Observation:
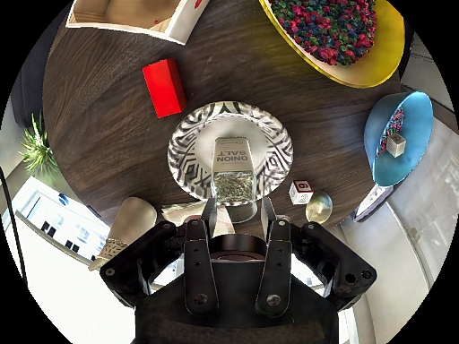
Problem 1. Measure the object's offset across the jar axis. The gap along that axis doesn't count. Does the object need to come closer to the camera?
Yes.
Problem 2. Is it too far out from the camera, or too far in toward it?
Too far out from the camera, 3 mm.
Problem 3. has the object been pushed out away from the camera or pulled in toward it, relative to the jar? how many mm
pushed out away from the camera, 3 mm
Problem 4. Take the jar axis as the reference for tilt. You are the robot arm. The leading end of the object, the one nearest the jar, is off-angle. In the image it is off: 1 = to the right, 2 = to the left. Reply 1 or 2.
1
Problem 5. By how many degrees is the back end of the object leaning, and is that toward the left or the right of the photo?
5°, toward the left.
